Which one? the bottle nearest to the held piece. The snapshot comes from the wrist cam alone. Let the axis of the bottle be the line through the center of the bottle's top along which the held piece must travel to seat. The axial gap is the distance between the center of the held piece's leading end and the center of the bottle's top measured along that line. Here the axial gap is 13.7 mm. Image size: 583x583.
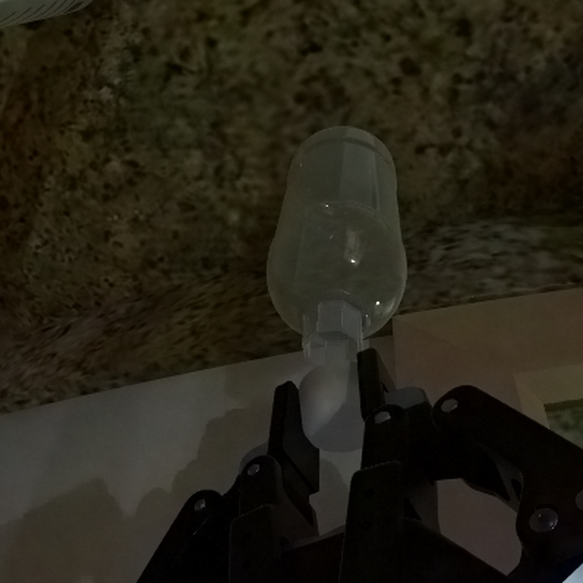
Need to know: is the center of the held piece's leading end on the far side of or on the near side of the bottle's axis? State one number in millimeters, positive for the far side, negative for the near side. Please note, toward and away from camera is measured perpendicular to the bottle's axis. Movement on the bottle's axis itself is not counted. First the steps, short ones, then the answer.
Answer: Leading end at (338, 388), bottle at (332, 350)
Gap along the axis ≈ 13.7 mm
Pushed straight on, it lands at (339, 360)
Its miss has a component of 10.2 px to the far side
Scale that way ≈ 1.96 px/mm
Offset = 10.2 / 1.96 = 5.2 mm
=> 5.2
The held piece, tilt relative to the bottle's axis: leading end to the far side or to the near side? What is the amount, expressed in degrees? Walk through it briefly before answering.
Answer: If it were straight, the held piece would be seen about 48° from end-on
It's seen about 48° from end-on
Its rear end leans 48 - 48 = 0°
=> 0°
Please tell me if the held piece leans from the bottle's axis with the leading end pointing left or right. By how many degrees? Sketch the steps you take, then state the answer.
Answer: Leading end at (338, 388)
10 mm back along its center line: (341, 410)
If it were straight, that would be at (337, 410)
The difference has a component of 4.0 px right
At about 2.94 px/mm, that's 4.0 / 2.94 = 1.4 mm
Its rear end leans asin(1.4 / 10) = 8° that way, so its leading end points left
=> left, 8°
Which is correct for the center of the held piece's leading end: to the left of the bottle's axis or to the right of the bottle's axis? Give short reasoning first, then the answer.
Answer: Leading end at (338, 388), bottle at (332, 350)
Gap along the axis ≈ 13.7 mm
Pushed straight on, it lands at (339, 360)
Its miss has a component of 7.0 px right
Scale that way ≈ 2.74 px/mm
Offset = 7.0 / 2.74 = 2.6 mm
=> right
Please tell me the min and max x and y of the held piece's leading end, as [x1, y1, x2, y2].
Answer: [298, 360, 377, 413]
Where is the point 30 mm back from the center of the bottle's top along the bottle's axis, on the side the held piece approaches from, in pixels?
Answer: (329, 414)
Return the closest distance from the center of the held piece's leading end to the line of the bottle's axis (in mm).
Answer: 5.8 mm
